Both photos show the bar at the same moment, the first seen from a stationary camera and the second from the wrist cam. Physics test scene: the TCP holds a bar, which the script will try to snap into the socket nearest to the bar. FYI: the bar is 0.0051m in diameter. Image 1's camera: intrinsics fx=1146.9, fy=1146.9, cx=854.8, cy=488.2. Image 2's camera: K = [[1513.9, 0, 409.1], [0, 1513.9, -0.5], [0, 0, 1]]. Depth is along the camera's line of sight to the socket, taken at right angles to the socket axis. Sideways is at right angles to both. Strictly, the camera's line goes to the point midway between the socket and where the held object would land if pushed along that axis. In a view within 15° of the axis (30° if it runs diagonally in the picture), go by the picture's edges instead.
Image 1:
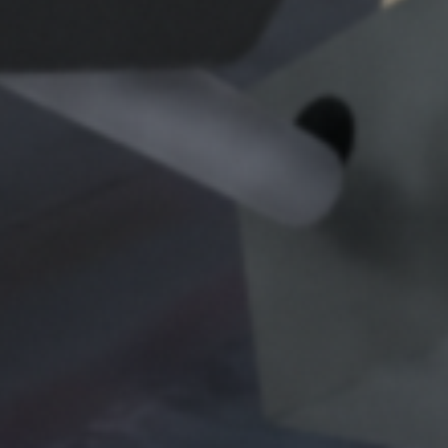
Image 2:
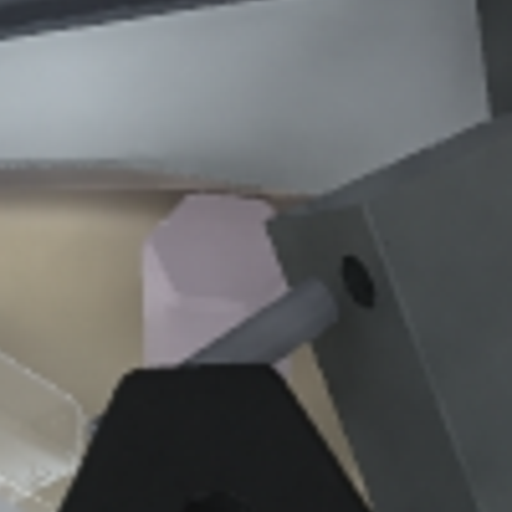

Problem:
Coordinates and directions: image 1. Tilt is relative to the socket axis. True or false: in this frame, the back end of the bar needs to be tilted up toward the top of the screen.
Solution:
False

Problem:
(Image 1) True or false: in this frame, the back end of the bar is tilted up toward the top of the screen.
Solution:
True

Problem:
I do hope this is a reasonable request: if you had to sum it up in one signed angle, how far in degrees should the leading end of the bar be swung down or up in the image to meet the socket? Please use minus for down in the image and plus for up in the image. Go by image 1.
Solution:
+5°

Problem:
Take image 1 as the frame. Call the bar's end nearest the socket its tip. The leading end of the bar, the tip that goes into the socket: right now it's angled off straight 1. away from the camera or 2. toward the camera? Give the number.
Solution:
1

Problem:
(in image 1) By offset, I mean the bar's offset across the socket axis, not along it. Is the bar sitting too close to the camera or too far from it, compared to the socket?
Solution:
Too close

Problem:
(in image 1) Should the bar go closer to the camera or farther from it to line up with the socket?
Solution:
Farther

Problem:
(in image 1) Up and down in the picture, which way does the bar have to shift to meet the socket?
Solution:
Up

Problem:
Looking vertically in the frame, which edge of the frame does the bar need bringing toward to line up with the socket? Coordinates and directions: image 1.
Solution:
The top edge
